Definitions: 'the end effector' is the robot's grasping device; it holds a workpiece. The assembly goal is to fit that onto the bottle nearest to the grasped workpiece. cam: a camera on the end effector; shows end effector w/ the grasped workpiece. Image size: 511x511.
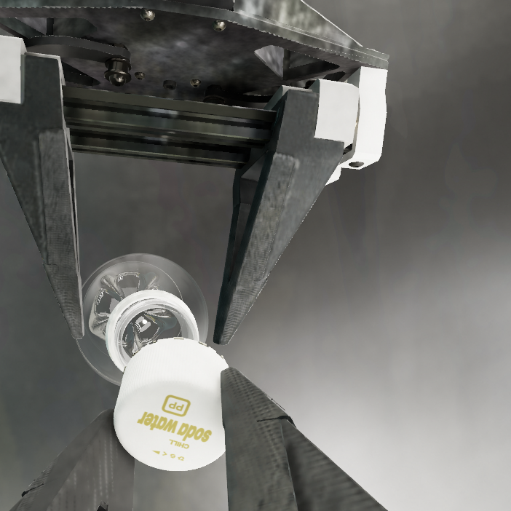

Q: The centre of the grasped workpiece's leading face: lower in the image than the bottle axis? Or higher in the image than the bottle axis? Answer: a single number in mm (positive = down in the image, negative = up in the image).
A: 10
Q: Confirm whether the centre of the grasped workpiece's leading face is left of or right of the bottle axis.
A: right
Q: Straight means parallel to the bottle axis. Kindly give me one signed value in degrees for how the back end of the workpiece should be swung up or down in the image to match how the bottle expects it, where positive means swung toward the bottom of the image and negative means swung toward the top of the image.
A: -24°
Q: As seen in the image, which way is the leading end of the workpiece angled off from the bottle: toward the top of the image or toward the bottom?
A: top
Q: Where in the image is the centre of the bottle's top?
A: (158, 344)
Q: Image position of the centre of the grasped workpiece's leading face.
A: (178, 385)
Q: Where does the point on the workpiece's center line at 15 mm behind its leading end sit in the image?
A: (174, 420)
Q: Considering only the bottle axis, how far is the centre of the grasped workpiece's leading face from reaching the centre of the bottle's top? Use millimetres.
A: Hard to tell from nearly end-on: about 2 to 17 mm. A look from the side would help.
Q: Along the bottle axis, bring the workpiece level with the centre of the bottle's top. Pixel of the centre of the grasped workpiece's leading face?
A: (171, 375)
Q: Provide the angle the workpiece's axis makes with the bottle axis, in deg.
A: 26°
